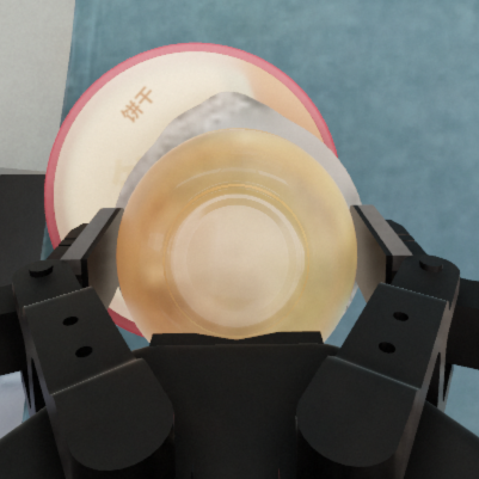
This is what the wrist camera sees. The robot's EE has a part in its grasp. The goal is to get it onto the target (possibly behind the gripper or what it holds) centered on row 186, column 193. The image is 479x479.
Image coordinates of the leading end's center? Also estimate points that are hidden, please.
(236, 223)
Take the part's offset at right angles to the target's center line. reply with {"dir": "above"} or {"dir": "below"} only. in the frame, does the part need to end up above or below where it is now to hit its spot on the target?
{"dir": "above"}
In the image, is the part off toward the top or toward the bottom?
Bottom
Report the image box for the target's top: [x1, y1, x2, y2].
[44, 42, 343, 346]
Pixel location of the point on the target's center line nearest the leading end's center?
(188, 187)
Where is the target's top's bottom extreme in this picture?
(190, 347)
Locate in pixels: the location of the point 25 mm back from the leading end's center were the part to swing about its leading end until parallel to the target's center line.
(235, 231)
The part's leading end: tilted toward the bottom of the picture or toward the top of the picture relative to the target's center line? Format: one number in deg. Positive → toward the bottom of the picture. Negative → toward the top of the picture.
2
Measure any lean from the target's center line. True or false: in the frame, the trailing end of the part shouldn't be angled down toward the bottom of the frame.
False
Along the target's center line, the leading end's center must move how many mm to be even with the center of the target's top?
Hard to tell when looking along the axis: about 6 to 25 mm. A side view would settle it.
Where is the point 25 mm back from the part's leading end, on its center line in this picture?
(235, 228)
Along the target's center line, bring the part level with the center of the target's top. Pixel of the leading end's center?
(237, 218)
